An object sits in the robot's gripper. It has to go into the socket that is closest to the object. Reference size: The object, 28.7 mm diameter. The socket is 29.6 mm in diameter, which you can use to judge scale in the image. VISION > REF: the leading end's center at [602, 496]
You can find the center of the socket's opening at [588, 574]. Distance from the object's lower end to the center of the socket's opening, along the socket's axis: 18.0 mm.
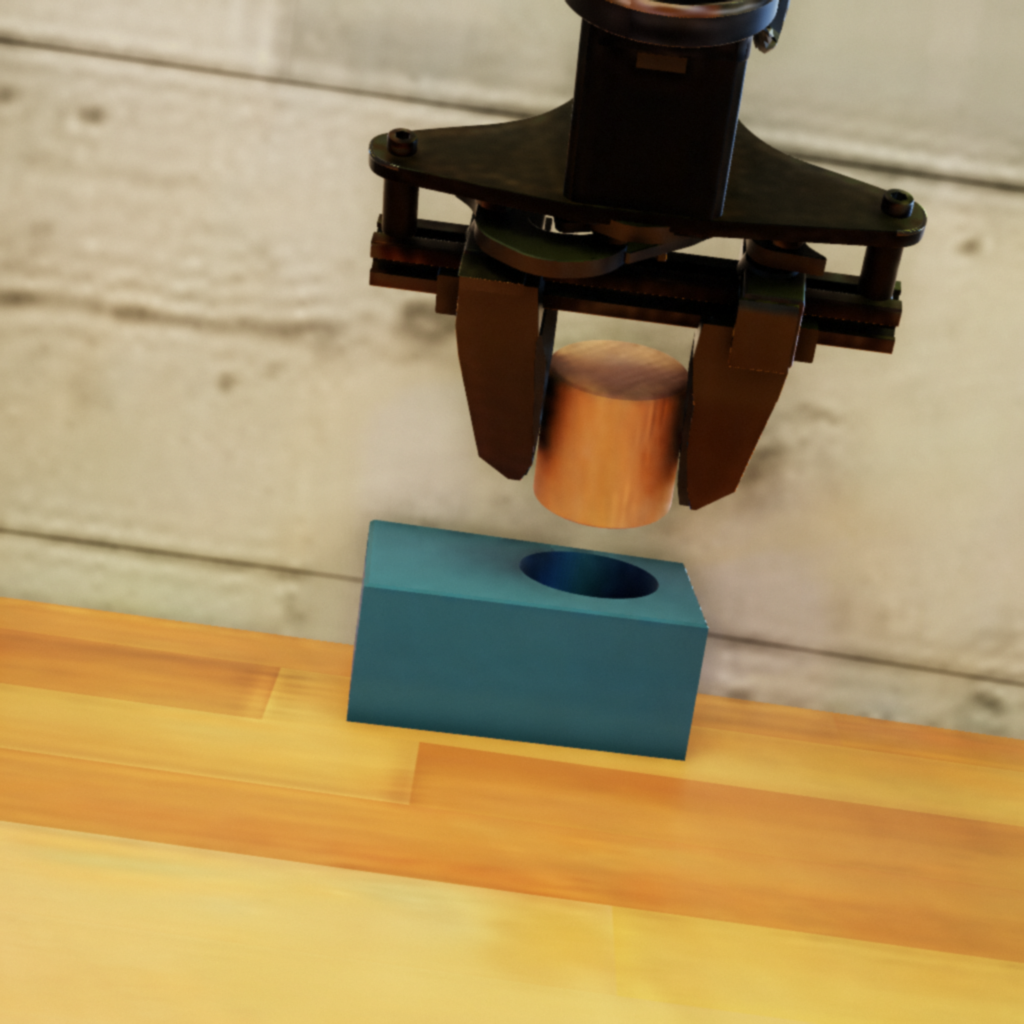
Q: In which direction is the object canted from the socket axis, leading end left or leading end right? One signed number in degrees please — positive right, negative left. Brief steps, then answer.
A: Leading end at [602, 496]
20 mm back along its center line: [614, 409]
If it were straight, that would be at [617, 403]
The difference has a component of 2.0 px left
At about 4.94 px/mm, that's 2.0 / 4.94 = 0.4 mm
Its back end leans asin(0.4 / 20) = 1° that way, so its leading end points right
So: 1

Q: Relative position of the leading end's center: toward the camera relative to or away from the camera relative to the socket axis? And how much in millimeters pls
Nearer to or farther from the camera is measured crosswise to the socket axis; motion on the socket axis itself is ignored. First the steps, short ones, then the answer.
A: Leading end at [602, 496], socket at [588, 574]
Gap along the axis ≈ 18.0 mm
Pushed straight in, it lands at [588, 578]
Its miss has a component of 4.2 px toward the camera
Scale that way ≈ 1.43 px/mm
Offset = 4.2 / 1.43 = 2.9 mm
So: toward, 2.9 mm

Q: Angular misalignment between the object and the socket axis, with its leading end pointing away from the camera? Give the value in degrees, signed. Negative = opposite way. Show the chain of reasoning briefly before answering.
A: If it were straight, the object would be seen about 75° from end-on
It's seen about 63° from end-on
Its back end leans 75 - 63 = 12° toward the camera, so its leading end points away from the camera
So: 12
